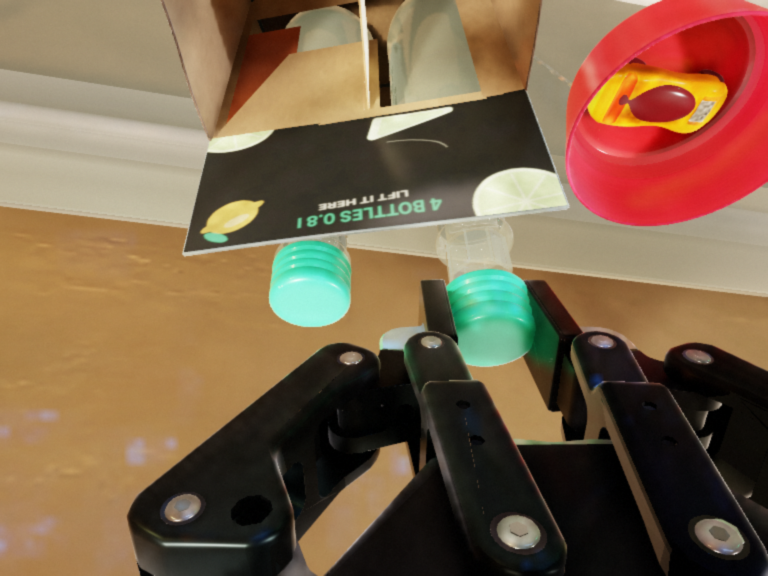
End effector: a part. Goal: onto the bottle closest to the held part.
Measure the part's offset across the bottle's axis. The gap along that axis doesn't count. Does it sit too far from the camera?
No.

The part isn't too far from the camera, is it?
No, it isn't.
